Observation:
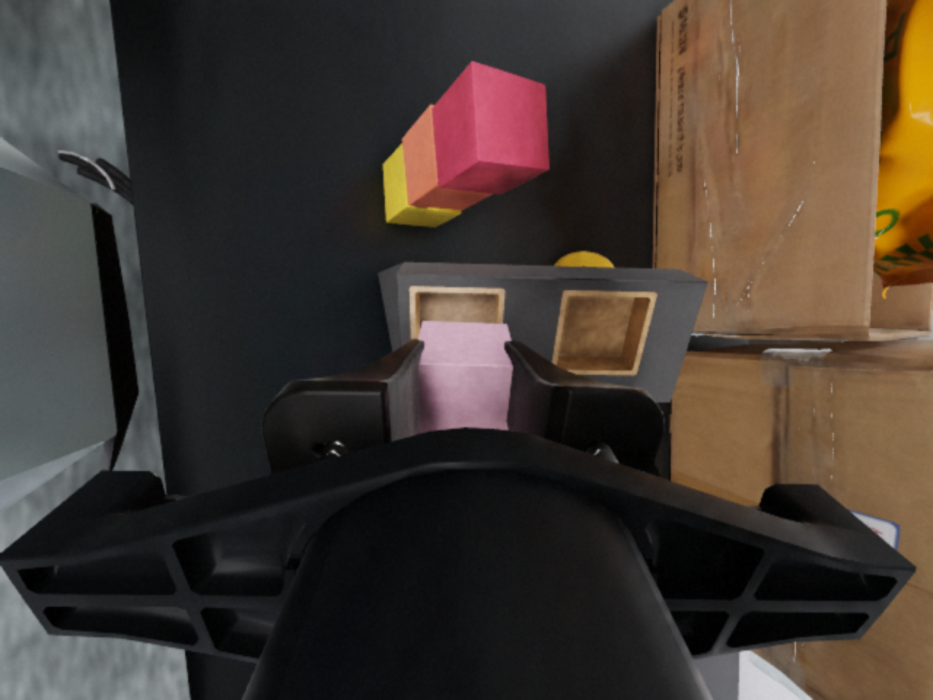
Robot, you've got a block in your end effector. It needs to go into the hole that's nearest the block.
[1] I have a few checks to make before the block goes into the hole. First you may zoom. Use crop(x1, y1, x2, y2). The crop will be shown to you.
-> crop(350, 210, 540, 400)
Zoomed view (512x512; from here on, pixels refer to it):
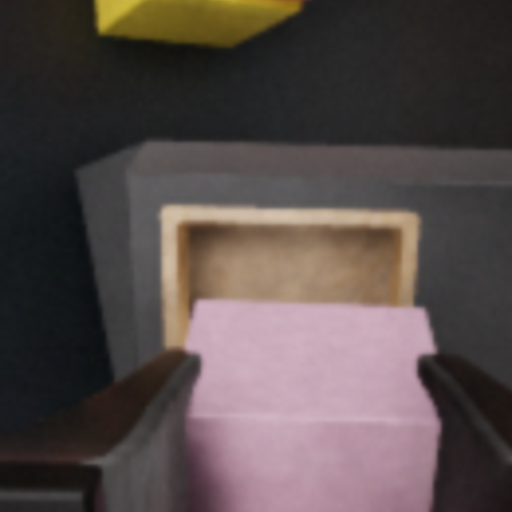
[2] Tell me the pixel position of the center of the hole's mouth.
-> (287, 329)
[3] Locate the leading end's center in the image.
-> (305, 401)
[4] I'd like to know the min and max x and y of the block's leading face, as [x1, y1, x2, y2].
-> [192, 297, 426, 492]
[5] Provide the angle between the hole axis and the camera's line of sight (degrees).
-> 23 degrees
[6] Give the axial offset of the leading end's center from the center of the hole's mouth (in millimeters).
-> 21.7 mm
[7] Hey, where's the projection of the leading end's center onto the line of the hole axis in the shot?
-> (284, 382)
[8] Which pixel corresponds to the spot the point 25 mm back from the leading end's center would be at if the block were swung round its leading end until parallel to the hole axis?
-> (305, 483)
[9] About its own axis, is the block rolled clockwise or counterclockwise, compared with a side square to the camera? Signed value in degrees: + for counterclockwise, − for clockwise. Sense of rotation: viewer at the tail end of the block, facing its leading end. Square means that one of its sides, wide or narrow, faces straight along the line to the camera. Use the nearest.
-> -3
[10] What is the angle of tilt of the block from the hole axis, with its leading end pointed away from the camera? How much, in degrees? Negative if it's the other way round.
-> -4
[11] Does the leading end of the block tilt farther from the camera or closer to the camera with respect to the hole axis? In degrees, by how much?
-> Closer, 4 degrees
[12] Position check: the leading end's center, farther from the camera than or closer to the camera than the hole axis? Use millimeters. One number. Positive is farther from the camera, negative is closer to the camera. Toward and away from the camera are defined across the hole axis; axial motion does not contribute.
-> 3.2
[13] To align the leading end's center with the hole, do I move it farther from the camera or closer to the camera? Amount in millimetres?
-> Closer, 3.2 mm
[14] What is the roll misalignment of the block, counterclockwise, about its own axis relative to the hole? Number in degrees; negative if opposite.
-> -1
